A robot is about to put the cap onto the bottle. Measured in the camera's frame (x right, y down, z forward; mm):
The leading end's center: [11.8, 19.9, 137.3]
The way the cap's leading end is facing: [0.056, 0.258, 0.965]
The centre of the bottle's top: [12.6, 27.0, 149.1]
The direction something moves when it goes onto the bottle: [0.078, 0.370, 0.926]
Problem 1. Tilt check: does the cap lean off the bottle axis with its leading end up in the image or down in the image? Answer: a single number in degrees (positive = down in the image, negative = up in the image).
-7
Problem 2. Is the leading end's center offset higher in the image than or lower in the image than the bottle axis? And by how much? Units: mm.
higher, 2.1 mm
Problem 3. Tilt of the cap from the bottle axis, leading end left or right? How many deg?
left, 1 degree
